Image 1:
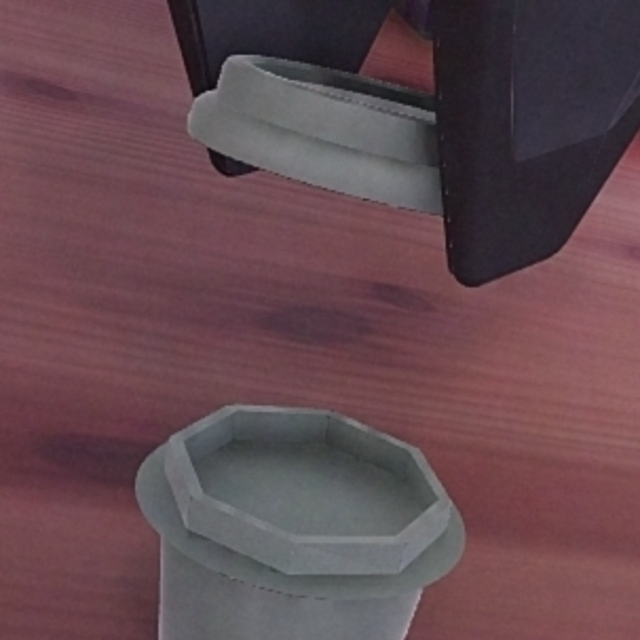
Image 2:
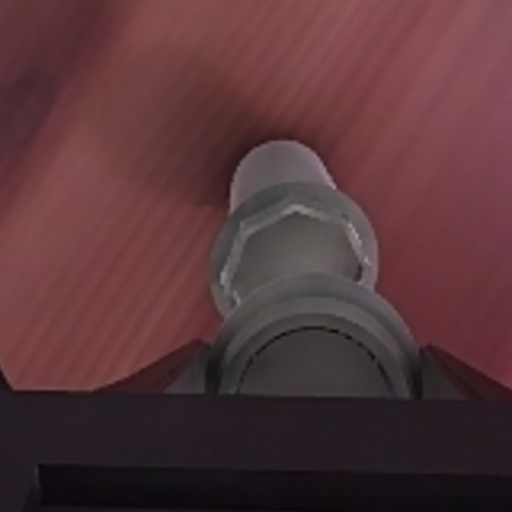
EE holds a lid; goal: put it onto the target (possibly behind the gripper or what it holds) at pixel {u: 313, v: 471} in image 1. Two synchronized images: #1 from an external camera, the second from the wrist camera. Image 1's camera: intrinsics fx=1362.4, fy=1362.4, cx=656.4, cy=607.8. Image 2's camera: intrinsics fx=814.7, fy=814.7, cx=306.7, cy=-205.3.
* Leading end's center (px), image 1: [379, 174]
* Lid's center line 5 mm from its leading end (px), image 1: [388, 121]
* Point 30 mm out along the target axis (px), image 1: [366, 207]
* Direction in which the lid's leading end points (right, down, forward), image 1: [-0.25, 0.89, 0.38]
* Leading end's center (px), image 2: [314, 386]
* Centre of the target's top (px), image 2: [297, 278]
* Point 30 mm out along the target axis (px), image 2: [319, 385]
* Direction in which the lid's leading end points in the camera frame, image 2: [0.01, 0.08, 1.00]
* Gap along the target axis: 32.8 mm
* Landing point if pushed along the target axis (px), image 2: [291, 269]
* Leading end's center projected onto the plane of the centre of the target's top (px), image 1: [321, 462]
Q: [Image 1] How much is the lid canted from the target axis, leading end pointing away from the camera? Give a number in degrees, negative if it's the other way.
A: -9
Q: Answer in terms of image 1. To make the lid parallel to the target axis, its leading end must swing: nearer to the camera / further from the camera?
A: Further
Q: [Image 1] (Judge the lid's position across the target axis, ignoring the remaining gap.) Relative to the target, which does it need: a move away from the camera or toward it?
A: toward
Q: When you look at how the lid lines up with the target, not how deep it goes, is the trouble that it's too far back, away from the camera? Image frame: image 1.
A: Yes
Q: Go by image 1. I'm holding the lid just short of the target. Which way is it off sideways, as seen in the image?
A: Right.
